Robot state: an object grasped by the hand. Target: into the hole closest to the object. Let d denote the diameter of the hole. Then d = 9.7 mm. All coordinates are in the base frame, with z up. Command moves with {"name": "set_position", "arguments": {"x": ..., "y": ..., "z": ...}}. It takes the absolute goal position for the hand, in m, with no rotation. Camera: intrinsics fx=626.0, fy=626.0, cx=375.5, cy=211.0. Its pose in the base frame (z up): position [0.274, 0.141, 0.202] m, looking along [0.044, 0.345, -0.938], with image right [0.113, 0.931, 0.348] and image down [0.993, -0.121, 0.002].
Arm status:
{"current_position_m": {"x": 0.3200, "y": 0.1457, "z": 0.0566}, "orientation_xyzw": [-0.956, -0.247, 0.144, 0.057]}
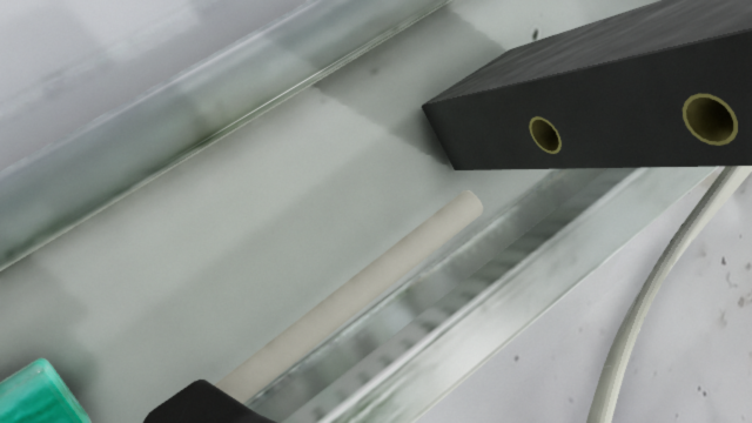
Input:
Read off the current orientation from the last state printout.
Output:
[-0.956, -0.247, 0.144, 0.057]
